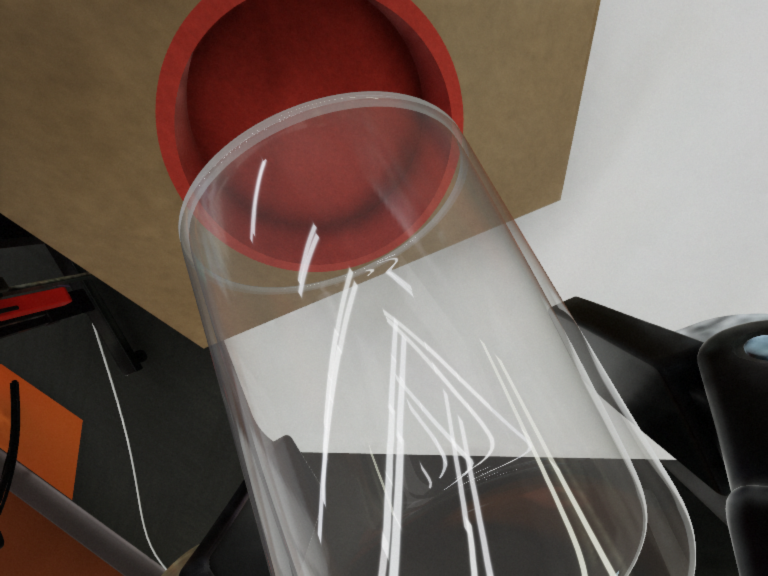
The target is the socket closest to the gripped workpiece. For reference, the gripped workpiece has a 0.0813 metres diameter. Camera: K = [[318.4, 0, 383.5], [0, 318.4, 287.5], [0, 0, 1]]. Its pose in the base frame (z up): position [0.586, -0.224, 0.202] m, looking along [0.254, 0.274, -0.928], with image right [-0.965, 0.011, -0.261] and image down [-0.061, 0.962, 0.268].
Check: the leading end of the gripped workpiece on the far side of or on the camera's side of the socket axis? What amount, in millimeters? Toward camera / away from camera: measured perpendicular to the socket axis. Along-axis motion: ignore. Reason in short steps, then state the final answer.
Leading end at (338, 220), socket at (330, 165)
Gap along the axis ≈ 18.1 mm
Pushed straight in, it lands at (328, 190)
Its miss has a component of 23.3 px away from the camera
Scale that way ≈ 2.91 px/mm
Offset = 23.3 / 2.91 = 8.0 mm
Answer: Far side, 8.0 mm

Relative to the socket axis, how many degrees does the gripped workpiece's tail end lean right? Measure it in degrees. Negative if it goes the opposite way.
3

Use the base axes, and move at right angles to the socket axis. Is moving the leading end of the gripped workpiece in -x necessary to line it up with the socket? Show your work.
Move right ≈ 3.4 mm, along [-0.87, -0.31, -0.38]
Move away from the camera ≈ -8.0 mm, along [-0.03, 0.81, -0.58]
x: 3.4 × -0.87 + -8.0 × -0.03 = -2.7 mm
Answer: Yes

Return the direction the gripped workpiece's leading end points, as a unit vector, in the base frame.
[0.51, -0.76, -0.41]

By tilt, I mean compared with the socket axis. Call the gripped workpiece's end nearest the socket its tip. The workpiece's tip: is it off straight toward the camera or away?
Toward, by 23°.

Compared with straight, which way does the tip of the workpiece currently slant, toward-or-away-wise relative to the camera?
Toward the camera

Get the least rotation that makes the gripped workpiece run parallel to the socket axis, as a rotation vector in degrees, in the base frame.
[20, 10, 7]

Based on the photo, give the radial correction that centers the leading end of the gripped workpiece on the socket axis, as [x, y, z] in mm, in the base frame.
[-2.7, -7.5, 3.4]

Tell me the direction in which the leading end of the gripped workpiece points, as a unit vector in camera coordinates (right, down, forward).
[-0.39, -0.87, 0.30]

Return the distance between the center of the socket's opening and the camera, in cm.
10.9 cm

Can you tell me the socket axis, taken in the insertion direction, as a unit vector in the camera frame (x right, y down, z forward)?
[-0.29, -0.70, 0.65]

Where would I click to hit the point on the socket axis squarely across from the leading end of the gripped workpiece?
(341, 194)
